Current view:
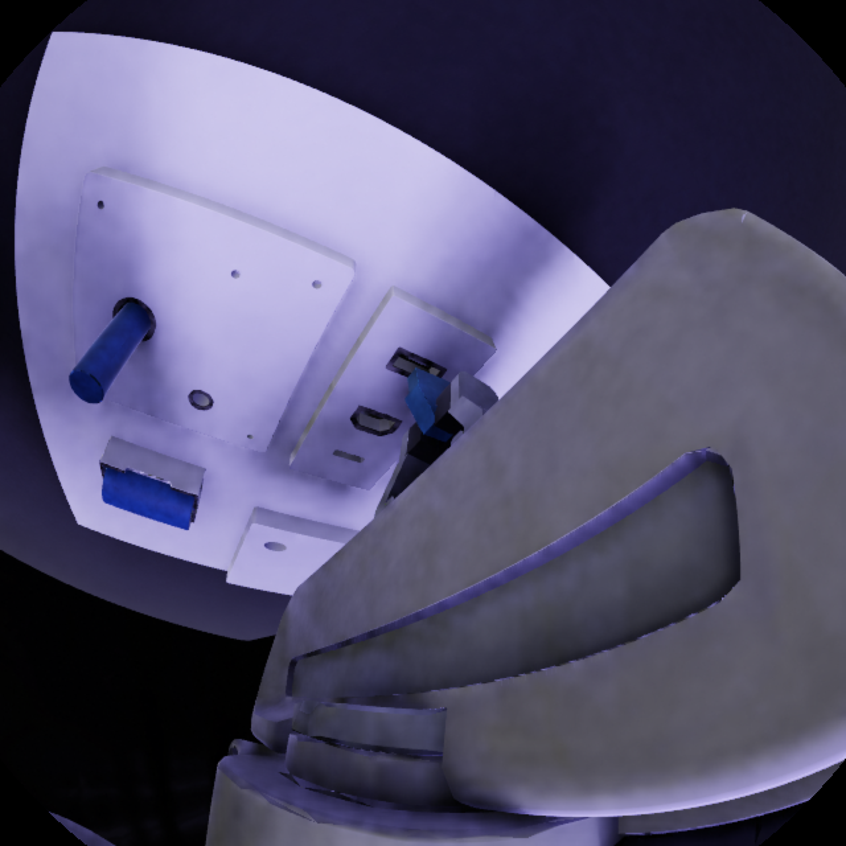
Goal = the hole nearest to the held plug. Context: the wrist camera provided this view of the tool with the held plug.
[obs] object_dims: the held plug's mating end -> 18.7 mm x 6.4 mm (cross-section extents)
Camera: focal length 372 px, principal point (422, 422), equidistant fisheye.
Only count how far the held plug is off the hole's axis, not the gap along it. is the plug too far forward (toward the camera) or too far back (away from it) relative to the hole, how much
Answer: too far back, 1 mm
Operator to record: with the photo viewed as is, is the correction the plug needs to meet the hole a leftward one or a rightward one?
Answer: Leftward
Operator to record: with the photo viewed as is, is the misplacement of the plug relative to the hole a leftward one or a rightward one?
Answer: Rightward
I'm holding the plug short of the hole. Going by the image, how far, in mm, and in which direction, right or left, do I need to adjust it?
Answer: 5 mm, left
